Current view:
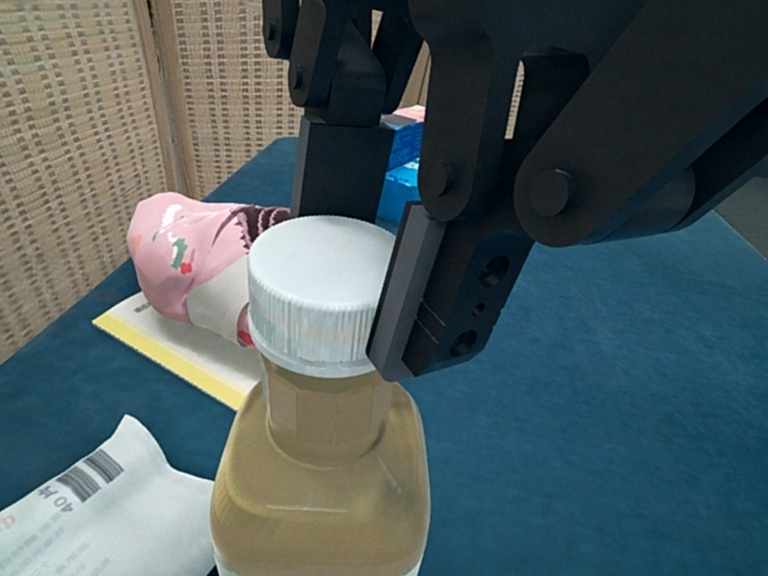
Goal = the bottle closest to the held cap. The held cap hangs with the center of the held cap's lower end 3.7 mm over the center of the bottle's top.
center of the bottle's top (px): (330, 345)
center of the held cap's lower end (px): (330, 318)
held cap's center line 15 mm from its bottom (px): (334, 267)
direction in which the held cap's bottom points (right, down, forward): [-0.13, 0.79, 0.60]
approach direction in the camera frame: [-0.10, 0.82, 0.57]
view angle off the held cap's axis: 49 degrees
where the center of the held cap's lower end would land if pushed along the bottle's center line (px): (329, 330)
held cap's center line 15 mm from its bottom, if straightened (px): (332, 265)
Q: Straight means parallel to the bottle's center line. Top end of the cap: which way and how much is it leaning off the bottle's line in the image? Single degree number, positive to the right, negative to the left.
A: 2°
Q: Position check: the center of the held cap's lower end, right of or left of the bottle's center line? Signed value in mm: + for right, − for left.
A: -0.5
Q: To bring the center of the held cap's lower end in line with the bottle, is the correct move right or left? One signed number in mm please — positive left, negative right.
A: -0.5
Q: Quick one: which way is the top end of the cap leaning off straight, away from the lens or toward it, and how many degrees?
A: Toward the lens, 3°
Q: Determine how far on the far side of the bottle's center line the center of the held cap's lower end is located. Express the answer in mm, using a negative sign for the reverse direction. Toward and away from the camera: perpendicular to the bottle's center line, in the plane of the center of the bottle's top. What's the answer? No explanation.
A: 5.7
